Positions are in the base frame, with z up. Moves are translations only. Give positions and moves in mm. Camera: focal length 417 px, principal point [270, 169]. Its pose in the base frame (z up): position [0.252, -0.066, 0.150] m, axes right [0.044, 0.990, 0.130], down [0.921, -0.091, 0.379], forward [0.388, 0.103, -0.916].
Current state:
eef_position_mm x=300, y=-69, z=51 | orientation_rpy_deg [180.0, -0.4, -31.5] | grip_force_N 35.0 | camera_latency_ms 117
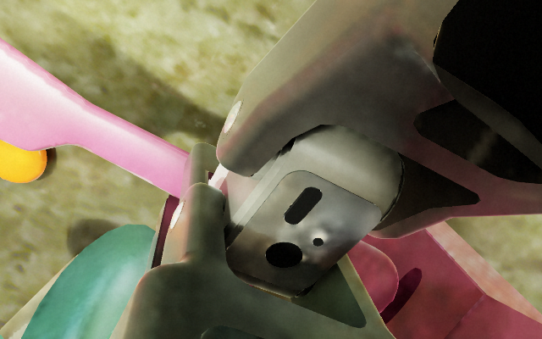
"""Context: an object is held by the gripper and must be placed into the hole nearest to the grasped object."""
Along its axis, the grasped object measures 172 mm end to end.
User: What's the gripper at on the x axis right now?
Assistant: 300
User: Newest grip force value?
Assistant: 35.0 N
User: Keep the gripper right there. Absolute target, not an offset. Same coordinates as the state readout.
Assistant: x=300, y=-69, z=51
